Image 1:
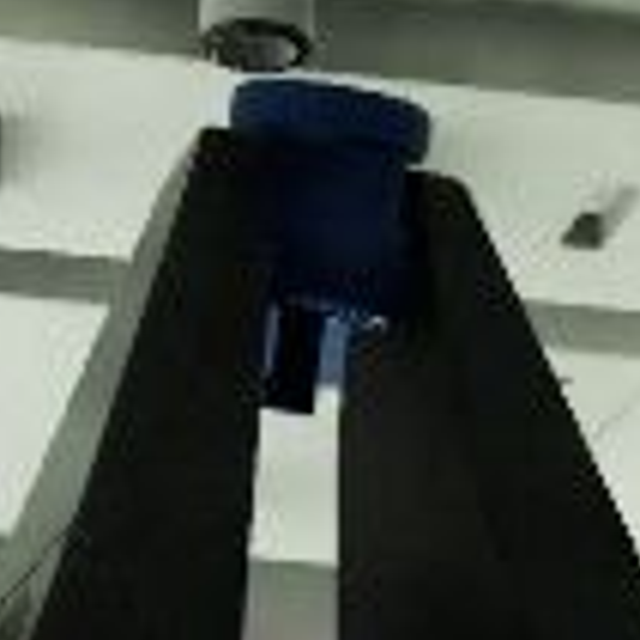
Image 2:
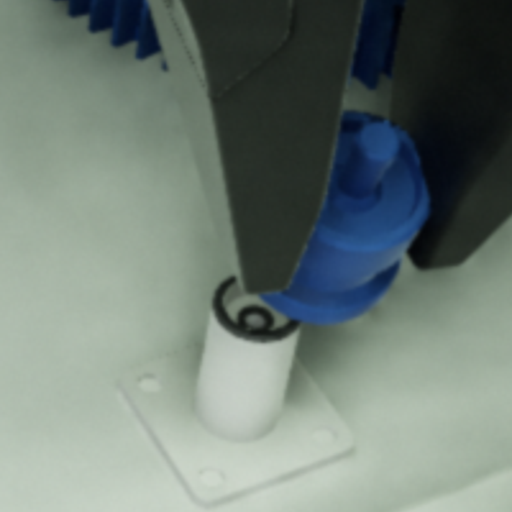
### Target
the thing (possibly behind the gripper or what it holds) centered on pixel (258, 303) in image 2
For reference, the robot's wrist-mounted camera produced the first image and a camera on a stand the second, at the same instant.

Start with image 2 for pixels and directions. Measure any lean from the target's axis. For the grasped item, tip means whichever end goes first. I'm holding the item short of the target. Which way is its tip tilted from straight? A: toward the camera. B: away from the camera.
B
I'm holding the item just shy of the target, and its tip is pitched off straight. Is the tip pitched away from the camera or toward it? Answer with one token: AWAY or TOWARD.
AWAY
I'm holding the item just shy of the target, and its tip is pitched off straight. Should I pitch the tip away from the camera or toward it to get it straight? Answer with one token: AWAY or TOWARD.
TOWARD
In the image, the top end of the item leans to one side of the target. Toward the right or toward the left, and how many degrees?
Toward the right, 7°
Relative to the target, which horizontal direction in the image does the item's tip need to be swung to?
Right
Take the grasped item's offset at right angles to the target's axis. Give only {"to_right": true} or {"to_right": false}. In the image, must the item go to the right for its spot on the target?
{"to_right": false}
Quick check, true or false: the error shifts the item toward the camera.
False
